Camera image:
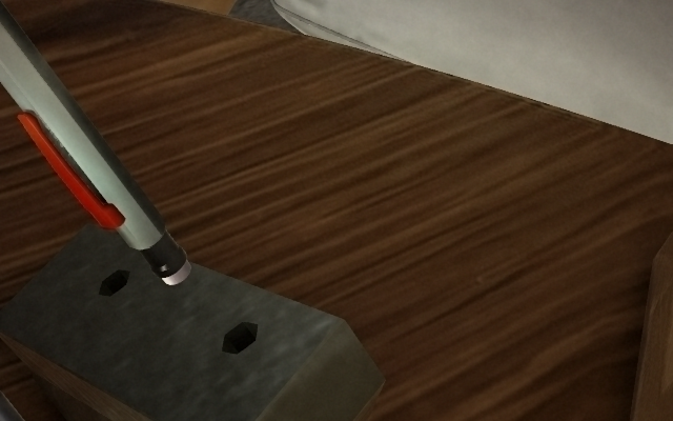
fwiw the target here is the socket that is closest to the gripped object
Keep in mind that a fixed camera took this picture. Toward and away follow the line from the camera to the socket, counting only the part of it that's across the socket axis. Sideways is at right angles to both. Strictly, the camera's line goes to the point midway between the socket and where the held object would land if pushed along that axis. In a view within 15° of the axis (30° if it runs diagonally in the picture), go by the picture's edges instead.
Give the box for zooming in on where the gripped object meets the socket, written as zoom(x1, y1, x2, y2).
zoom(50, 130, 330, 410)
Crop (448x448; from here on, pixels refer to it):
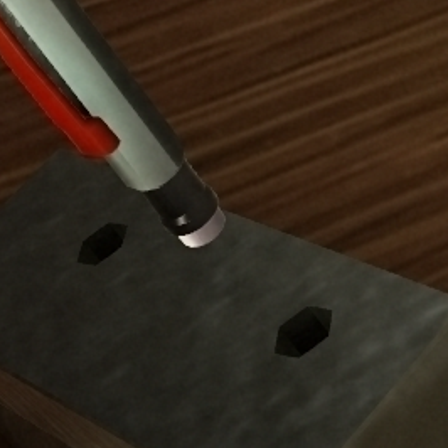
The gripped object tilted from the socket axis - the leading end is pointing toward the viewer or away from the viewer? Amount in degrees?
0 deg
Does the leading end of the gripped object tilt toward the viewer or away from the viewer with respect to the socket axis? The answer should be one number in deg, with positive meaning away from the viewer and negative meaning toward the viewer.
0
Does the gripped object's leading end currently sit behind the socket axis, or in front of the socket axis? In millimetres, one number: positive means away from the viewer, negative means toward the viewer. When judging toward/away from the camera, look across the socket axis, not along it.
2
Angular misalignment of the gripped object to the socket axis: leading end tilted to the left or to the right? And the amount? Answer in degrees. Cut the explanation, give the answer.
1 deg left
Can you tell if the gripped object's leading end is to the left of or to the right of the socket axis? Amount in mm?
2 mm left
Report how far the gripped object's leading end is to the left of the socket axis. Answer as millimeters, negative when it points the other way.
2
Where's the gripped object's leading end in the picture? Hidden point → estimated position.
[205, 231]
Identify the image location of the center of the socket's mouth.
[303, 331]
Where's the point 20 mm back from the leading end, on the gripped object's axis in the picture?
[122, 122]
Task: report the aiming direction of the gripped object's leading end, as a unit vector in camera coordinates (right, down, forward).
[0.44, 0.70, 0.56]
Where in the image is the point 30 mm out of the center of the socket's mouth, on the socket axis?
[186, 180]
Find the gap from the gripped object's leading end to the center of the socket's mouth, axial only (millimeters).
21
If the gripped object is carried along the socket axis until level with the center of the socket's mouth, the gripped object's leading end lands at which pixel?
[285, 333]
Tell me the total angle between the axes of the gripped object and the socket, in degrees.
1
